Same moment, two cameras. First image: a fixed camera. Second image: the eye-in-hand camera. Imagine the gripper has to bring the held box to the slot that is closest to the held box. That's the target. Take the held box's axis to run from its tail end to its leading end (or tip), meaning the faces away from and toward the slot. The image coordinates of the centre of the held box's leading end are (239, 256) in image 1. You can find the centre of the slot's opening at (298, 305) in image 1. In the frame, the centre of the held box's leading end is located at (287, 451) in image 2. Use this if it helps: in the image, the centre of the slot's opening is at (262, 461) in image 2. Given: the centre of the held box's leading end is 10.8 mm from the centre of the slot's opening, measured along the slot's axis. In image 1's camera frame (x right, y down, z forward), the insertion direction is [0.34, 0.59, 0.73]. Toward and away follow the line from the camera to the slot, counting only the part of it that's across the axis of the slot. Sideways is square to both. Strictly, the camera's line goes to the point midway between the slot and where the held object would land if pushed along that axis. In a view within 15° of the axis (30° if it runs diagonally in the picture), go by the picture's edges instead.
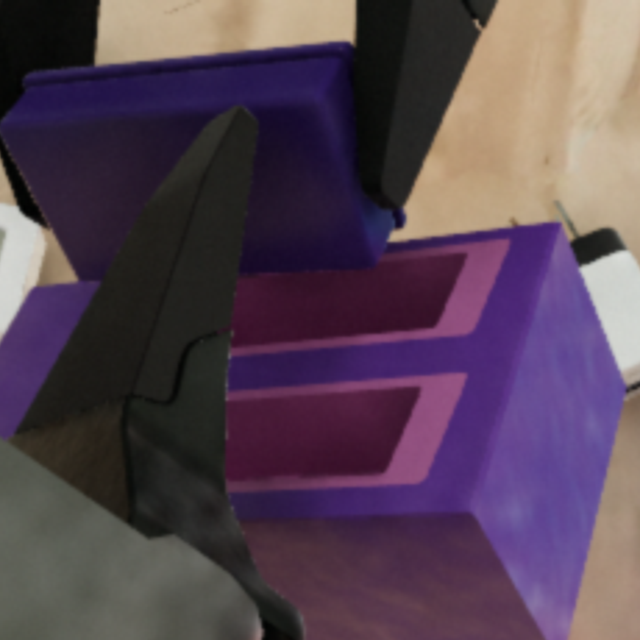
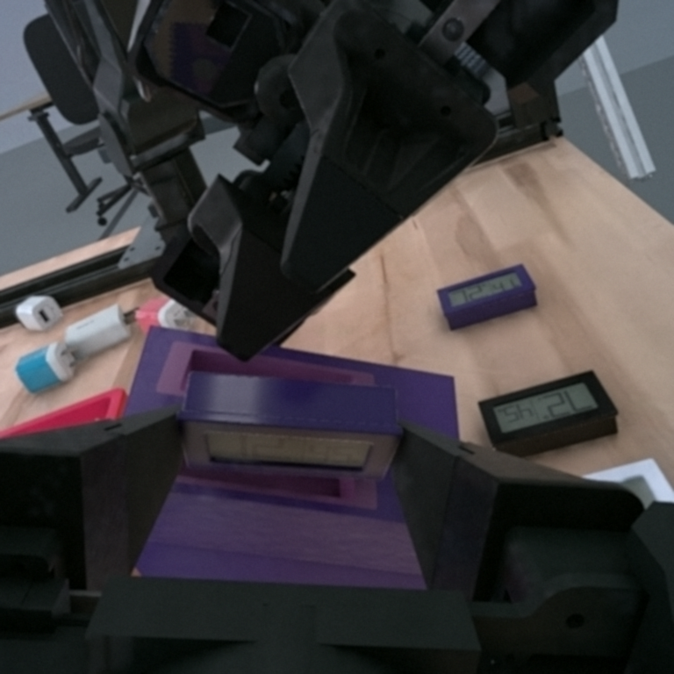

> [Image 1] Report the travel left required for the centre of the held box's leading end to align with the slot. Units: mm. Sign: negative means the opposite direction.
-4.1

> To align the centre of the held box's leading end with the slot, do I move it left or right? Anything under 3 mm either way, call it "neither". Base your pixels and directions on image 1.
right

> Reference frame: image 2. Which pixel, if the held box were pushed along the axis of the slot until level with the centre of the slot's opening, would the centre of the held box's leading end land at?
(282, 468)

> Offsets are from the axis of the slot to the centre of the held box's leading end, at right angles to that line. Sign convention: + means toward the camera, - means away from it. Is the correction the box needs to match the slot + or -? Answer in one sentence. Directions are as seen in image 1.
The correction is +.

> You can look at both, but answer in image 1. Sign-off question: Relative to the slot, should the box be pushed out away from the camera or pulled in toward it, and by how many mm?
In toward the camera, 5.5 mm

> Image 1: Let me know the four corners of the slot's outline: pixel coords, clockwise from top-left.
(173, 287), (468, 251), (442, 327), (138, 356)

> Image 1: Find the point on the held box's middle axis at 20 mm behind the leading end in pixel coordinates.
(195, 152)

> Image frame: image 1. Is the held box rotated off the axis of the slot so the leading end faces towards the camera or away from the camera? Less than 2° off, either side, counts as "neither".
neither

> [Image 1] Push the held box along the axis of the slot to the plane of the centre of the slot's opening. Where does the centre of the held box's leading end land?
(268, 302)

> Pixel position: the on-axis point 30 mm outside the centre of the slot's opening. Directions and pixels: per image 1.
(213, 166)

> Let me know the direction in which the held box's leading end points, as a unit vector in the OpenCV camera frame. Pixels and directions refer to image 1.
[0.21, 0.67, 0.71]

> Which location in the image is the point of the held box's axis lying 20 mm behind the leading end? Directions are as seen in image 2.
(290, 422)

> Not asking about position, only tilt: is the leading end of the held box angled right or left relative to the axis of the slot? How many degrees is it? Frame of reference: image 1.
8° left

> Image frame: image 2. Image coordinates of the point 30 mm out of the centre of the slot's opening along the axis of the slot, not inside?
(275, 410)

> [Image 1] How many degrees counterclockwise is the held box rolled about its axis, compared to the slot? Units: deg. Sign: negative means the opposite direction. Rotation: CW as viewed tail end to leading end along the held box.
2

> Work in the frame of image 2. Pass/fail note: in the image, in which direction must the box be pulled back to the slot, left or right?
Left

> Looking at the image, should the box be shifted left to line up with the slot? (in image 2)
Yes
